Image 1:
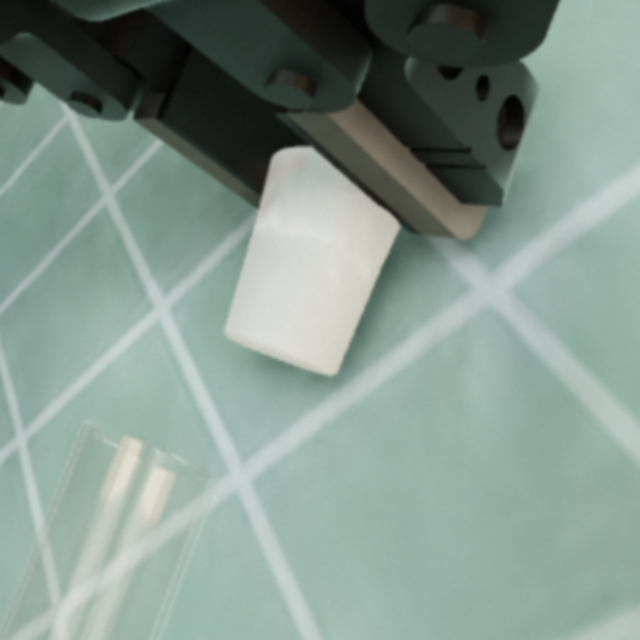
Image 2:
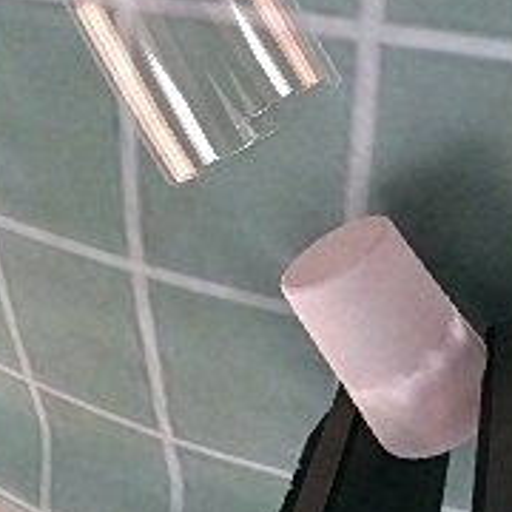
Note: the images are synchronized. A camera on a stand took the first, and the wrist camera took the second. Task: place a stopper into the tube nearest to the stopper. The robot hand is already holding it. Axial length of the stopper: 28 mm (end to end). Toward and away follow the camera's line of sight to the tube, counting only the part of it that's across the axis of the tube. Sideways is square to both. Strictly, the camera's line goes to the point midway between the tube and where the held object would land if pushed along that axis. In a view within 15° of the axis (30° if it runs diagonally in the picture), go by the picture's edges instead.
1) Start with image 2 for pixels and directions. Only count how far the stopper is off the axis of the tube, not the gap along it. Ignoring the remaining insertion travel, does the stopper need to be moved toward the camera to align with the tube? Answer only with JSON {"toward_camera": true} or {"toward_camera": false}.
{"toward_camera": true}
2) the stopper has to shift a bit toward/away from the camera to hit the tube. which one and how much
toward, 12 mm
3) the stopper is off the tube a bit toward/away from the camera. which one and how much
away, 12 mm
